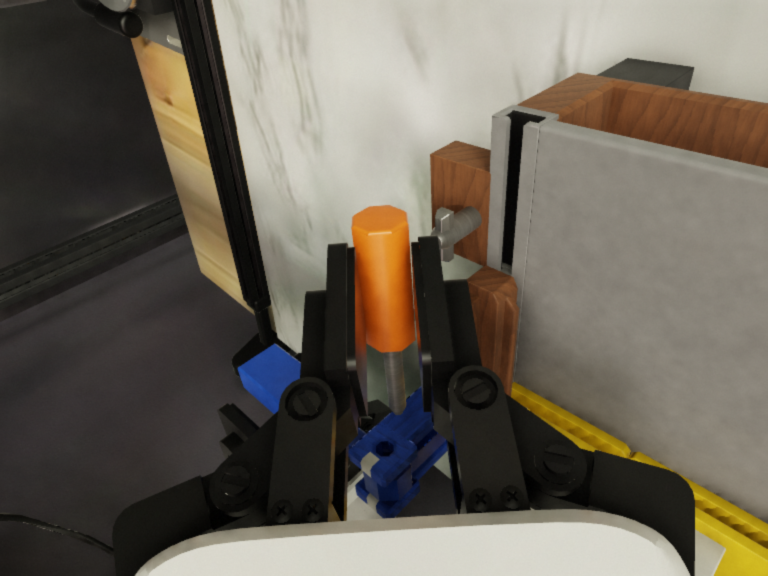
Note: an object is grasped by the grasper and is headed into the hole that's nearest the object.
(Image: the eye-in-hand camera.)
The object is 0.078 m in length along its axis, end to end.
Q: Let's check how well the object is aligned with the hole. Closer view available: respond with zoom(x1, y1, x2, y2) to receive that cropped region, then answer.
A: zoom(350, 360, 480, 490)
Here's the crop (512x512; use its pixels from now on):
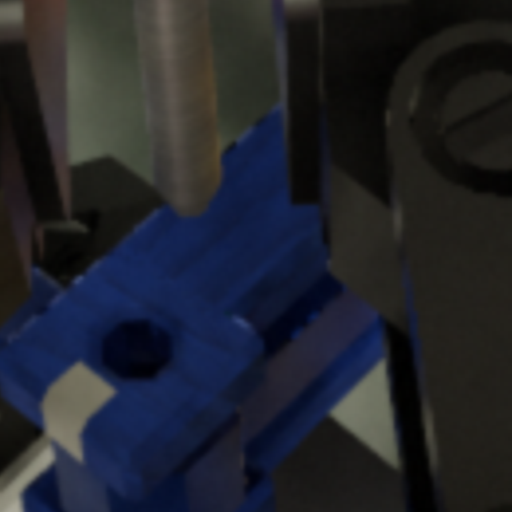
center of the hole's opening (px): [135, 341]
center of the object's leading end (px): [190, 207]
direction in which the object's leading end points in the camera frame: [0.08, 0.80, 0.60]
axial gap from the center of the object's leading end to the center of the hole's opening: 16 mm
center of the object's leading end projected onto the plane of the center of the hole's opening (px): [200, 322]
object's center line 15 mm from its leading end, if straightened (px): [181, 91]
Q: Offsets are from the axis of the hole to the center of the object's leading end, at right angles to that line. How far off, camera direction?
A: 1 mm too far from the camera.
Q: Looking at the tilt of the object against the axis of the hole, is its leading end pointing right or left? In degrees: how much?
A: 1 degree right
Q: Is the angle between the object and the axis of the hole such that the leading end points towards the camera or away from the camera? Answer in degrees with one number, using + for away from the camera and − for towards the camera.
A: -1
